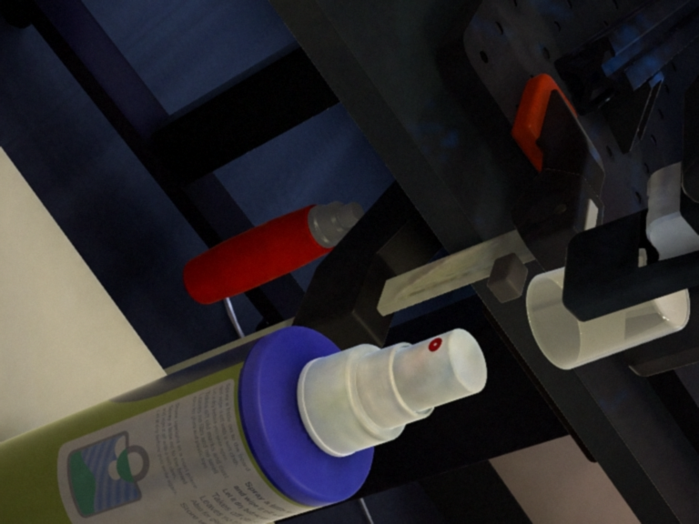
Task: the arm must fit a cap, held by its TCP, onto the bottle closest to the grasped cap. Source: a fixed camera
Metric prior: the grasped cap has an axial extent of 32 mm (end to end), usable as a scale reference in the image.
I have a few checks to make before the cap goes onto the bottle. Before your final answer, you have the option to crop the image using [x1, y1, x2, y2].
[370, 230, 600, 460]
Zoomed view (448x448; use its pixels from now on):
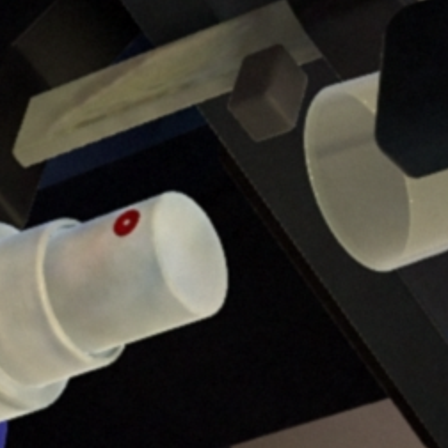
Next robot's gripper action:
Swing the cap's tail end 3 degrees away from the viewer, pivoting on its leading end. Move the cap 2.0 mm toward the bottom of the picture. Then push it straight on.
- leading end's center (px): (359, 178)
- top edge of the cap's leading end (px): (327, 86)
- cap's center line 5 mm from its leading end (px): (393, 167)
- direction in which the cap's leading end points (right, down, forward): [-0.75, 0.30, 0.59]
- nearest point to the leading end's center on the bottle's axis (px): (361, 194)
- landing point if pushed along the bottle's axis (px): (191, 237)
